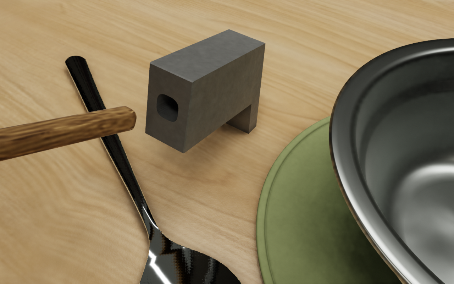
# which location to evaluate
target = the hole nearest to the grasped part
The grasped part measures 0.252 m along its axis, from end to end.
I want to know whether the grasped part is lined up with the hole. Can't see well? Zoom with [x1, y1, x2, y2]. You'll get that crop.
[50, 20, 220, 190]
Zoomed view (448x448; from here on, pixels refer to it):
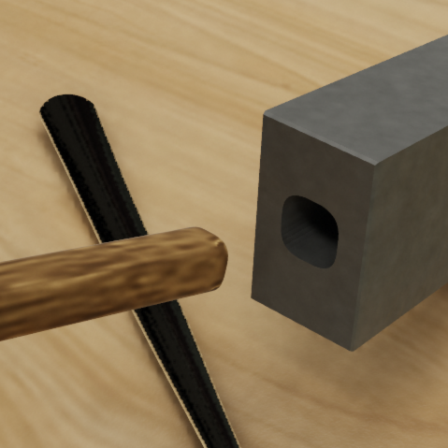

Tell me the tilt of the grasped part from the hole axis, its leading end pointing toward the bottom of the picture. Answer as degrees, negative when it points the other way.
11

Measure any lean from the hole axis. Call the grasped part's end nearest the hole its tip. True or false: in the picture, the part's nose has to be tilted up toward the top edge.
True

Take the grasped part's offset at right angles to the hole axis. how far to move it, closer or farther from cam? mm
closer, 3 mm

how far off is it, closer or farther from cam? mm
farther, 3 mm

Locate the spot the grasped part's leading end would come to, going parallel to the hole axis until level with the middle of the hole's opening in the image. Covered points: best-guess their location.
[282, 217]

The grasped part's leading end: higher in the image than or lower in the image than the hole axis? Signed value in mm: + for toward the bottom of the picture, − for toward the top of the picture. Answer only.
-3

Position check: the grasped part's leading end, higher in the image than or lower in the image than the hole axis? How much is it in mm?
higher, 3 mm

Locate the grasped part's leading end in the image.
[207, 258]

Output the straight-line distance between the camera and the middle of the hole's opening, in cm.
14.7 cm

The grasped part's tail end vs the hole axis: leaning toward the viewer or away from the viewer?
toward

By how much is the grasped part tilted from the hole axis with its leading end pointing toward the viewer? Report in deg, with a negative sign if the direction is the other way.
-9

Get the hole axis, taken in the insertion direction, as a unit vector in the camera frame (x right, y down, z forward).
[0.52, -0.42, 0.75]

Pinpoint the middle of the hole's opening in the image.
[309, 232]

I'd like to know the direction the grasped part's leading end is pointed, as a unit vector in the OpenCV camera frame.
[0.49, -0.20, 0.85]

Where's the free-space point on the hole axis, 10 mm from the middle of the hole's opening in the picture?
[259, 260]

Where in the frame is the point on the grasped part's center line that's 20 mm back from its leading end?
[79, 285]
